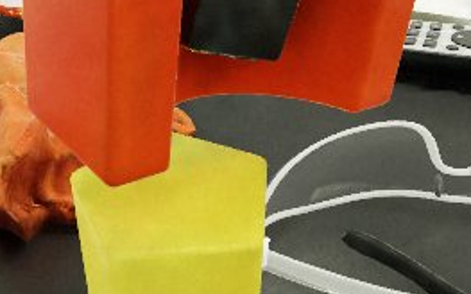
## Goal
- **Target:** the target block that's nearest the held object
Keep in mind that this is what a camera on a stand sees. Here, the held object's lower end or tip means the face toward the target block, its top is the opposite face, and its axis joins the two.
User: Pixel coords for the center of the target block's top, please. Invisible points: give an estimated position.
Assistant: (171, 185)

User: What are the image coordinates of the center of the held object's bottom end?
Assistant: (210, 108)

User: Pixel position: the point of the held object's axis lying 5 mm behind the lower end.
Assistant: (213, 82)

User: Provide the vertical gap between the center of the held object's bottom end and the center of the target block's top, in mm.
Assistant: 16.1

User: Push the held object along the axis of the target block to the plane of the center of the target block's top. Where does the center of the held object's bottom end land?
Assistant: (210, 179)

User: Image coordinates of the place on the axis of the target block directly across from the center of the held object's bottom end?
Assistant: (168, 114)

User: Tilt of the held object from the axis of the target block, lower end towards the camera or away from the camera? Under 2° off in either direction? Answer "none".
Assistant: towards

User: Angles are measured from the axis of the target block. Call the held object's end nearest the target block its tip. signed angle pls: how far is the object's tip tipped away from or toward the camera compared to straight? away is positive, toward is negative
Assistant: -6°

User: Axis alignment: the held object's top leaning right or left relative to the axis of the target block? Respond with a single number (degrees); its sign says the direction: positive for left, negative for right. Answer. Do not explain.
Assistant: -6

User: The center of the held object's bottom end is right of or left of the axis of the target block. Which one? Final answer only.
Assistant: right

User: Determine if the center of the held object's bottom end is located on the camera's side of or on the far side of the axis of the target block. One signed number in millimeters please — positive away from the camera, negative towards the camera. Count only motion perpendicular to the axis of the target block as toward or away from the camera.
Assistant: +2.0

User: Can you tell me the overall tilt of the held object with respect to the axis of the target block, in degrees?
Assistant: 8
